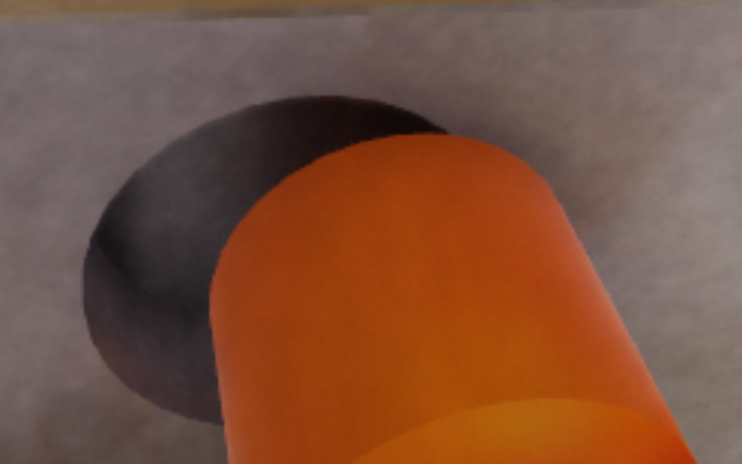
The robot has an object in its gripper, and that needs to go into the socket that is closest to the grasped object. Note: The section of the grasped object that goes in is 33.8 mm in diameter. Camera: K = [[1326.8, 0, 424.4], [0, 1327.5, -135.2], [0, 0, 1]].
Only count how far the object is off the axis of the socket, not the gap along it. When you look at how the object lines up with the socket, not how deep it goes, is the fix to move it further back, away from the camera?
No
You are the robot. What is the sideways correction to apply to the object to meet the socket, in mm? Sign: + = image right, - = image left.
-8.1 mm
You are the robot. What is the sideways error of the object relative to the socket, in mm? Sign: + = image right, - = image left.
+8.1 mm
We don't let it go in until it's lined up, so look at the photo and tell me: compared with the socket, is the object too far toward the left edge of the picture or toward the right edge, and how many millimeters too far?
Toward the right edge, 8.1 mm
